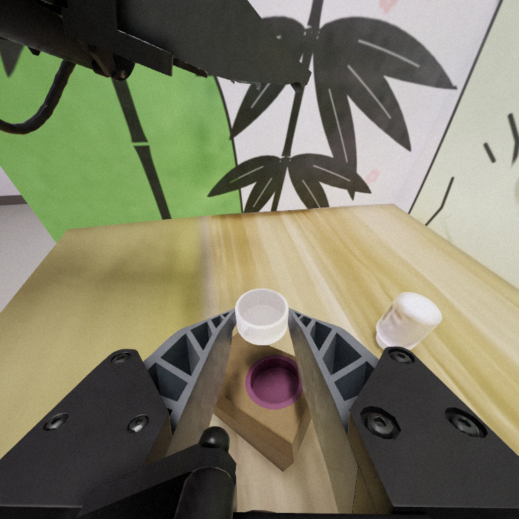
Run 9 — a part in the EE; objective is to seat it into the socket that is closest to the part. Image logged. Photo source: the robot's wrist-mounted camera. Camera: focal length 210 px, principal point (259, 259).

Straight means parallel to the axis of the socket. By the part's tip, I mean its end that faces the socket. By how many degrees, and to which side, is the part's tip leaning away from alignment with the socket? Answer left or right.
5 degrees, left
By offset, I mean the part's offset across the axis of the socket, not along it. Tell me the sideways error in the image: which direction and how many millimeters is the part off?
Left, 2.5 mm
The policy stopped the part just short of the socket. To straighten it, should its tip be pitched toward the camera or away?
Its tip should be pitched toward the camera.
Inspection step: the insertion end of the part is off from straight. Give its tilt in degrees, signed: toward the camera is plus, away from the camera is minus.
-13°
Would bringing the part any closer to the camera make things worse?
No
